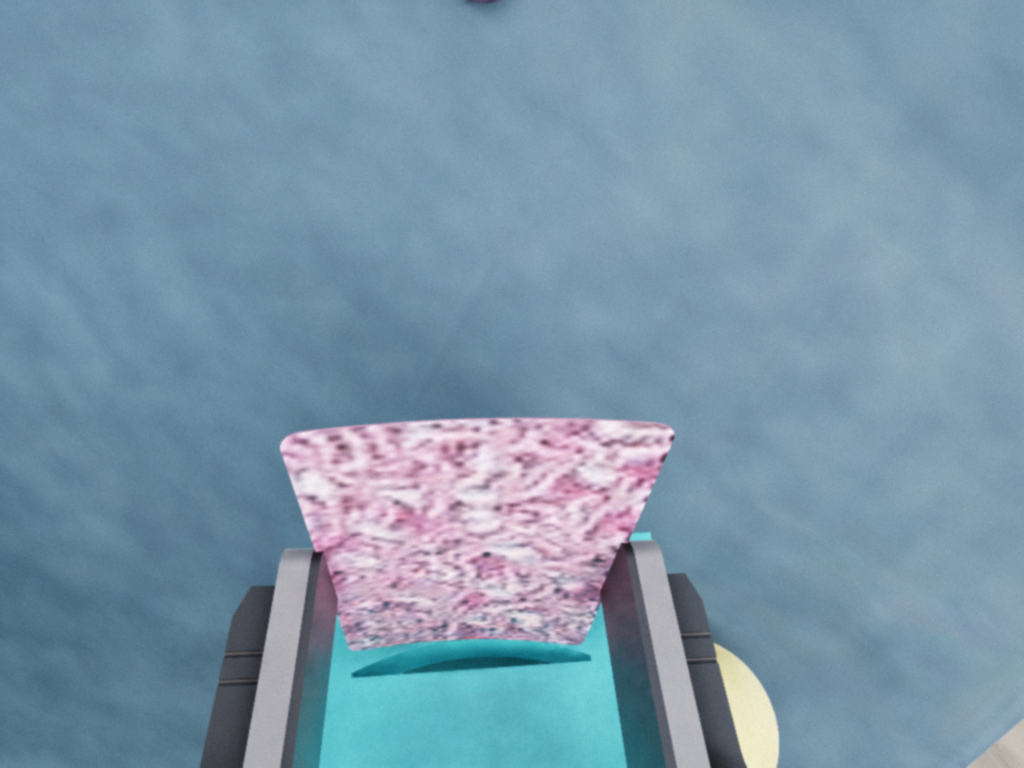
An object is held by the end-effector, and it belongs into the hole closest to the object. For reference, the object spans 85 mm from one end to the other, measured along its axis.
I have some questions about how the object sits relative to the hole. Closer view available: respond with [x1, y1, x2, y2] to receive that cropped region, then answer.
[300, 320, 700, 720]
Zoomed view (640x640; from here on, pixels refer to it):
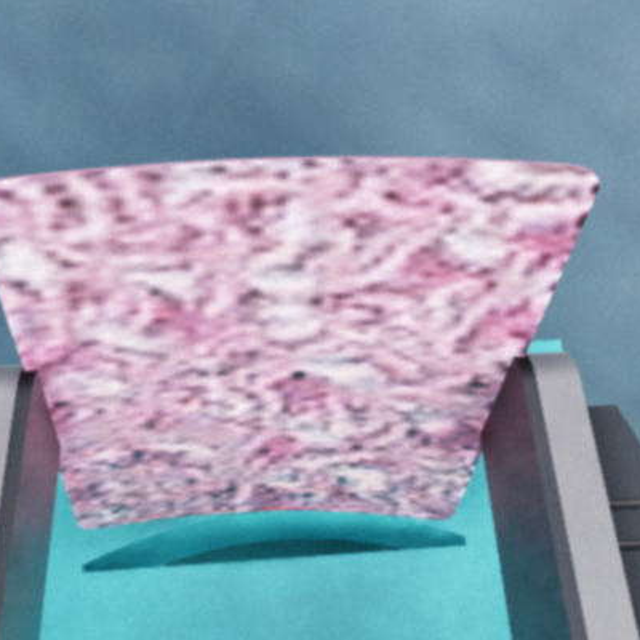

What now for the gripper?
Tilt the object's back end 6° to the left, pivoting on its leading end. Then push it straight in.
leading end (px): (269, 517)
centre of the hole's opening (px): (274, 534)
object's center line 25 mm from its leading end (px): (274, 450)
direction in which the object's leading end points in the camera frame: [-0.08, 0.67, 0.74]
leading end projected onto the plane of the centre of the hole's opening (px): (274, 537)
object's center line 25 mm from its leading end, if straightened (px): (252, 452)
